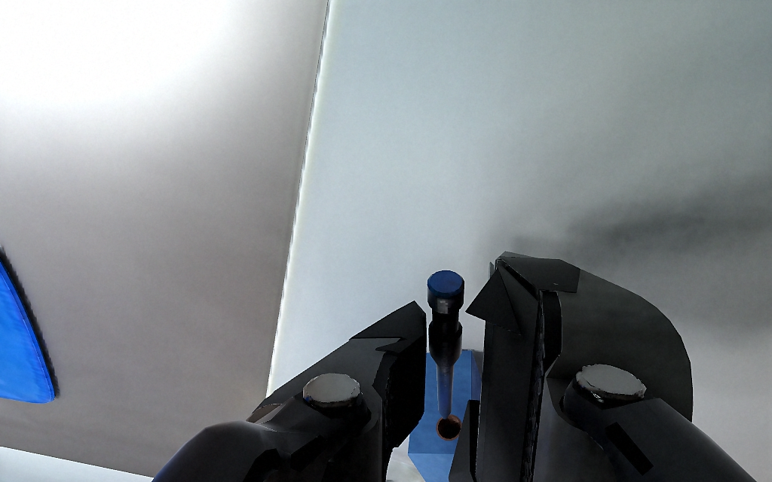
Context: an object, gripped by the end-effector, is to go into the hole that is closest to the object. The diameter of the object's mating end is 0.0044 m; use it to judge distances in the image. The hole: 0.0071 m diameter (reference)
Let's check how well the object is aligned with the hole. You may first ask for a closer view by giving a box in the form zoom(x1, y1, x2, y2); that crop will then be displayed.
zoom(370, 340, 500, 470)
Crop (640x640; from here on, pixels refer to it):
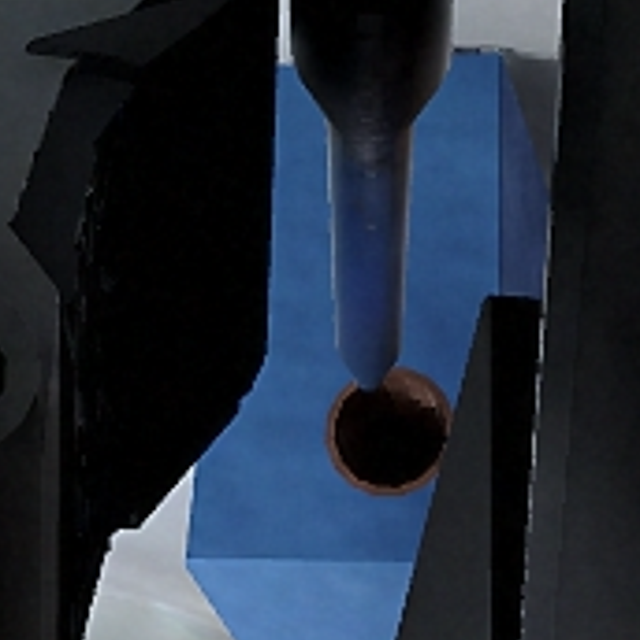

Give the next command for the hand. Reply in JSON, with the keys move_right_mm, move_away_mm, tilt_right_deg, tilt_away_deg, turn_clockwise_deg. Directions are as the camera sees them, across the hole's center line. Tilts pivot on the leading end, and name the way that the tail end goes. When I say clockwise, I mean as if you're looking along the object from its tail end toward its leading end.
{"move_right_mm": -0.2, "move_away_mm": 0.2, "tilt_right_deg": -13, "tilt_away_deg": 2, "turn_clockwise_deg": 0}

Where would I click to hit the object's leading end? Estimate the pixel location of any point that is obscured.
[368, 378]

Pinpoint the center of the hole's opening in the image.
[389, 430]

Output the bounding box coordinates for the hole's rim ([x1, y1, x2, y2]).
[334, 375, 445, 486]

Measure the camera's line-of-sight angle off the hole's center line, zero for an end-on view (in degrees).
27

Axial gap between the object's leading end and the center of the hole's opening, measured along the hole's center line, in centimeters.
0.71 cm

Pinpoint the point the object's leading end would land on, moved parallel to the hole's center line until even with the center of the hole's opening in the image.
[393, 431]

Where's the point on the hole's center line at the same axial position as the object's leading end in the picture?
[364, 377]

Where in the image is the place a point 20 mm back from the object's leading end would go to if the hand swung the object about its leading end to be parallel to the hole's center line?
[286, 207]
